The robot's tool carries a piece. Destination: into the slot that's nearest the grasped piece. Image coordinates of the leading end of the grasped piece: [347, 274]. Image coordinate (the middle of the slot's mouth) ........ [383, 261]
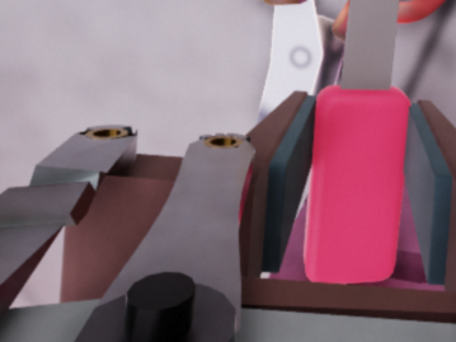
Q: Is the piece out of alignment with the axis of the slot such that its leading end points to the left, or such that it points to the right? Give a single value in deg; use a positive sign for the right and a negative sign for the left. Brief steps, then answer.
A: Leading end at [347, 274]
50 mm back along its center line: [362, 115]
If it were straight, that would be at [360, 118]
The difference has a component of 2.0 px to the right
At about 3.51 px/mm, that's 2.0 / 3.51 = 0.6 mm
Its rear end leans asin(0.6 / 50) = 1° that way, so its leading end points to the left
Answer: -1
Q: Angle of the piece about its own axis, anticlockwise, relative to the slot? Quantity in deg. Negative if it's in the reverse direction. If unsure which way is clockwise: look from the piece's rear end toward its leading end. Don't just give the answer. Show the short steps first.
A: Across its leading end, its midline runs from [308, 277] to [386, 271]
Matched to the slot, that would run from [309, 267] to [387, 281]
So it's rolled about 21° anticlockwise
Answer: 21
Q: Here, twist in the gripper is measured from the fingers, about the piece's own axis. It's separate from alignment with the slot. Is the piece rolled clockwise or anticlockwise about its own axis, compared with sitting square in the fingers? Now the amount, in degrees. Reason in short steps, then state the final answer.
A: Across its leading end, its midline runs from [308, 277] to [386, 271]
Square in the fingers, that would run from [308, 270] to [387, 277]
So it's rolled about 13° anticlockwise
Answer: 13° anticlockwise
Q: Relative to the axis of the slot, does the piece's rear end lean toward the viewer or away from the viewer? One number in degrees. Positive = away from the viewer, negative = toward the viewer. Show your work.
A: Leading end at [347, 274]
50 mm back along its center line: [362, 115]
If it were straight, that would be at [360, 118]
The difference has a component of 3.1 px away from the viewer
At about 1.47 px/mm, that's 3.1 / 1.47 = 2.1 mm
Its rear end leans asin(2.1 / 50) = 2° that way, so its leading end points toward the viewer
Answer: 2
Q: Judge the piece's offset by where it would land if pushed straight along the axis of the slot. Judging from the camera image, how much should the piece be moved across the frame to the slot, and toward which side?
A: 10.7 mm toward the right
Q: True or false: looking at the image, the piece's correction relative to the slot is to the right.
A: True
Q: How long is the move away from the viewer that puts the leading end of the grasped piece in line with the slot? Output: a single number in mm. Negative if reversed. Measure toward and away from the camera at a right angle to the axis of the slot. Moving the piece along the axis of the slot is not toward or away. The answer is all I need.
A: 8.6
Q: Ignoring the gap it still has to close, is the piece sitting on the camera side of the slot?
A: Yes
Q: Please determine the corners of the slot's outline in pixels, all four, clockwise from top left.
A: [342, 240], [430, 255], [429, 285], [334, 268]
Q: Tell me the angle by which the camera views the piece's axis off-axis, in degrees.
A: 53
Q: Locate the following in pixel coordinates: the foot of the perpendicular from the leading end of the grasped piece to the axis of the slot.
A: [384, 258]
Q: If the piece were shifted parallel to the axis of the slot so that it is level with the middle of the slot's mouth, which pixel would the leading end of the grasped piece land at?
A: [347, 277]
